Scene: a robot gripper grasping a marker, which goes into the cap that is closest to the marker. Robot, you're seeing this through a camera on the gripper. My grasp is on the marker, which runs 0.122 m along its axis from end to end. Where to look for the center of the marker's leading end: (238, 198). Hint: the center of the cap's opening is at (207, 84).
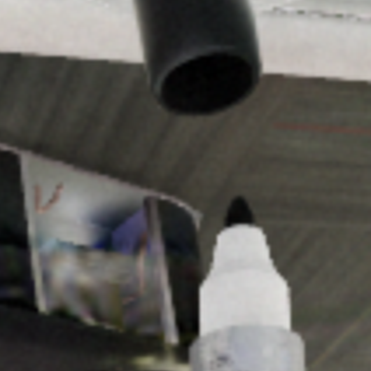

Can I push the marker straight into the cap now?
No. Swing the marker's back end 7° to the right, pivoting on its leading end. Move the marker 9.1 mm toward the viewer. Then guide it straight in.
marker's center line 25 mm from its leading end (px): (246, 353)
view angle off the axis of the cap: 54°
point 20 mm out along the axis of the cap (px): (228, 202)
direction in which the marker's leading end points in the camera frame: [0.01, -0.94, 0.34]
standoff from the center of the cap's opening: 14.1 mm
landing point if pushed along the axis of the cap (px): (223, 117)
